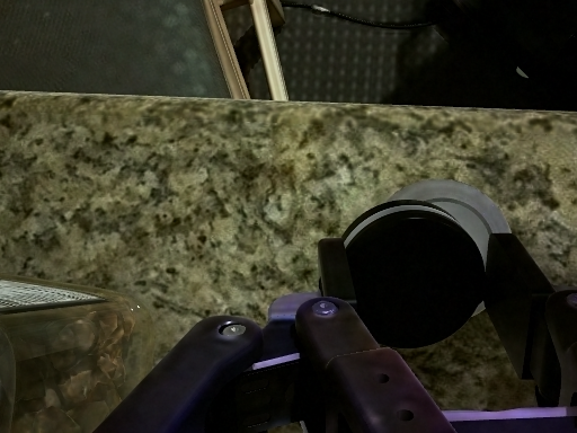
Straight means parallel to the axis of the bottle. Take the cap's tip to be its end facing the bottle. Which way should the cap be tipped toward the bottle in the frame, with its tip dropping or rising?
dropping
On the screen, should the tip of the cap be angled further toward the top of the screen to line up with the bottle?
No
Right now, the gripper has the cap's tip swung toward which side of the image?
Left
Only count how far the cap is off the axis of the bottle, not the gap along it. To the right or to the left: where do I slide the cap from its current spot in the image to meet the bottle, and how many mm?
To the right, 12.3 mm
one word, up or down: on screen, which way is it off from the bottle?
down
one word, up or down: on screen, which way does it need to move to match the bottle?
up
